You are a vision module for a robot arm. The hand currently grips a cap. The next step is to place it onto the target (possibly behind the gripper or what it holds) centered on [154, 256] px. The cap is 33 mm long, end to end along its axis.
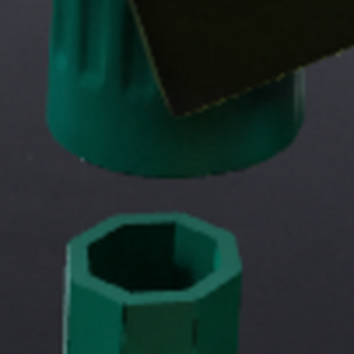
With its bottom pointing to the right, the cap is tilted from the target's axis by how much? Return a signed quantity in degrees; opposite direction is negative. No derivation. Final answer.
1

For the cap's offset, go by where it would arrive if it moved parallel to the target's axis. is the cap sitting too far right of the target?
yes

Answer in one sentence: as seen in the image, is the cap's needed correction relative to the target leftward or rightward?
Its needed correction is leftward.

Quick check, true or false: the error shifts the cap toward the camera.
True

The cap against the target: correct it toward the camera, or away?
away

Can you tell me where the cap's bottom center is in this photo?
x=178, y=116

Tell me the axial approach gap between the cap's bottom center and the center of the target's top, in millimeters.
14.2

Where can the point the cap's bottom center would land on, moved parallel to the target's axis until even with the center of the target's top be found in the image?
x=169, y=306
